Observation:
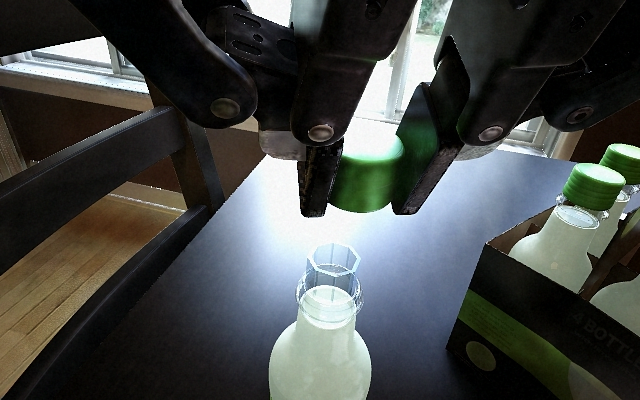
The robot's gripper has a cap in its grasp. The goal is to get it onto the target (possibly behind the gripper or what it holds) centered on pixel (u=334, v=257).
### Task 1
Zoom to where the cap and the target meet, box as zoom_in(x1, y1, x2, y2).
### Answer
zoom_in(230, 110, 500, 380)
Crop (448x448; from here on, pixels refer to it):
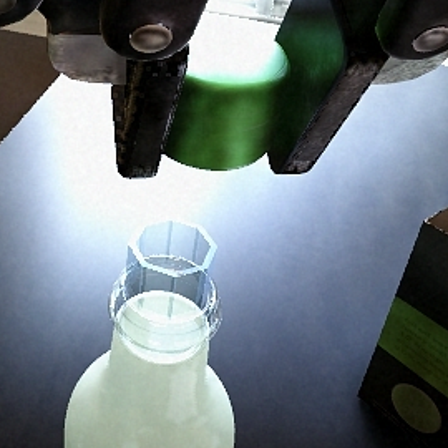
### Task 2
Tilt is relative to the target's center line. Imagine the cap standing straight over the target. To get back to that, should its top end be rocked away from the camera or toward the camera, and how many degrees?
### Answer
Away from the camera, 5 degrees.
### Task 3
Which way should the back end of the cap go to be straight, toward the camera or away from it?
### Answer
Away from the camera, by 5°.
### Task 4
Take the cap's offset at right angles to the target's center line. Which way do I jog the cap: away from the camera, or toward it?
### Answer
away
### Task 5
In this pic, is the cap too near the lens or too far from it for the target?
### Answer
Too near
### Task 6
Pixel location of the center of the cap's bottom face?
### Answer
(207, 130)
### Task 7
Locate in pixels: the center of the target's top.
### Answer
(172, 245)
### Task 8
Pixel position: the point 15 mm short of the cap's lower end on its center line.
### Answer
(219, 63)
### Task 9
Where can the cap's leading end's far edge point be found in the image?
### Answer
(211, 94)
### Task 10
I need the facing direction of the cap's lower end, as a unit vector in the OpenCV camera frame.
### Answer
[-0.09, 0.77, 0.63]
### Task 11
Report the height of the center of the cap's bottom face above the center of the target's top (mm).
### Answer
33.9 mm
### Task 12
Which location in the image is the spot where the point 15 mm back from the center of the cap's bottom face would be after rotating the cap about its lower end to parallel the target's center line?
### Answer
(217, 59)
